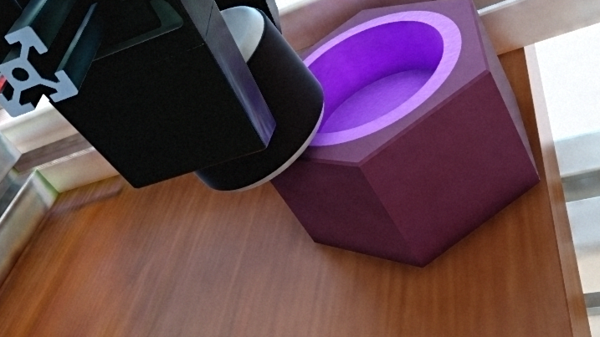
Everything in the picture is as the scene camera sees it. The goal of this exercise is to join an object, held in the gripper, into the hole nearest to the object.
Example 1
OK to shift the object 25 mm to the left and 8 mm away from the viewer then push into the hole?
Not yet. That move goes the wrong way. Tilt the object's tail end 6° to the right, pivoting on its leading end. Shift the object 25 mm to the right and 8 mm away from the viewer. Then guide it straight in.
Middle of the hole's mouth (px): [360, 73]
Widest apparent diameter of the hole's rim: 173 px
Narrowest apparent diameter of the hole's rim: 86 px
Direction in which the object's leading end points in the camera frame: [0.59, 0.67, 0.45]
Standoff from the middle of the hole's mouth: 4 mm
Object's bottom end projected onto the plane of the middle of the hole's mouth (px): [274, 149]
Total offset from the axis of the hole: 26 mm
